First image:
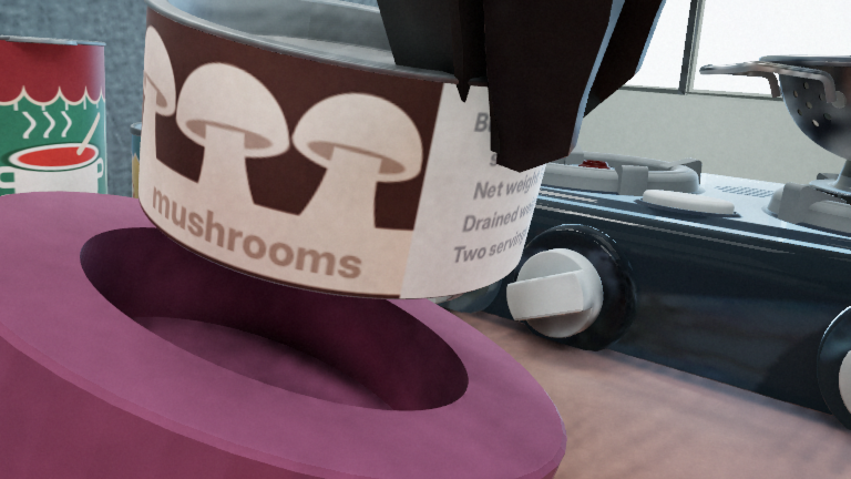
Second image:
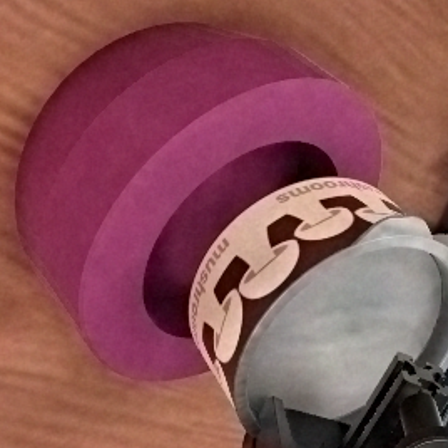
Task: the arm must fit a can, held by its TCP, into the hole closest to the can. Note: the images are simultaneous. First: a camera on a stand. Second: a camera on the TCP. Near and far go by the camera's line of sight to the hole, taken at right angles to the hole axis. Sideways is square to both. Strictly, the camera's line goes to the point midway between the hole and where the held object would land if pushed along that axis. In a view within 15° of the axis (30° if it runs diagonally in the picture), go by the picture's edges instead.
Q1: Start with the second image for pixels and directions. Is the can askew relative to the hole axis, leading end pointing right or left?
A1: Right

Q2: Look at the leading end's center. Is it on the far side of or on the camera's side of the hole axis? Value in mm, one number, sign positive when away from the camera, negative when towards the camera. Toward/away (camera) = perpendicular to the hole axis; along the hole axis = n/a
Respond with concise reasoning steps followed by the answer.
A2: The second image: leading end at [301, 283], hole at [247, 245]
The first image: leading end at [338, 211], hole at [287, 306]
Let g be the gap along the axis, d the offset away from the second image's camera, and s the offset to the right in the second image
s ≈ 2.9 mm
In the second image it looks 17.4 mm out along the axis: 0.83 g + 0.55 d = 17.4
In the first image it looks 2.3 mm across the axis (right is positive): 0.88 d - 0.48 s = 2.3
Solving: g = 18.2 mm, d = 4.2 mm
Answer: 4.2

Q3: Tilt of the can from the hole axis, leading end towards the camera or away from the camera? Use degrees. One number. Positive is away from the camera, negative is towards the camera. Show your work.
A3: If it were straight, the can would be seen about 61° from end-on
It's seen about 45° from end-on
Its rear end leans 61 - 45 = 16° towards the camera, so its leading end points away from the camera
Answer: 16
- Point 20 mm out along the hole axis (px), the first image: [328, 199]
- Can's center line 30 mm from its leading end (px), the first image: [364, 38]
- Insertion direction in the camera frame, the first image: [-0.38, 0.91, 0.16]
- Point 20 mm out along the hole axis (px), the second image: [292, 290]
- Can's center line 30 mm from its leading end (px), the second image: [358, 349]
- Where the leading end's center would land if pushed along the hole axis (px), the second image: [260, 244]
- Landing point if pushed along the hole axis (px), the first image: [302, 303]

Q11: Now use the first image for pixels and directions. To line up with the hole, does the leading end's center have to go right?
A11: No

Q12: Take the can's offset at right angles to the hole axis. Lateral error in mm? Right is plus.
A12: 2.3 mm
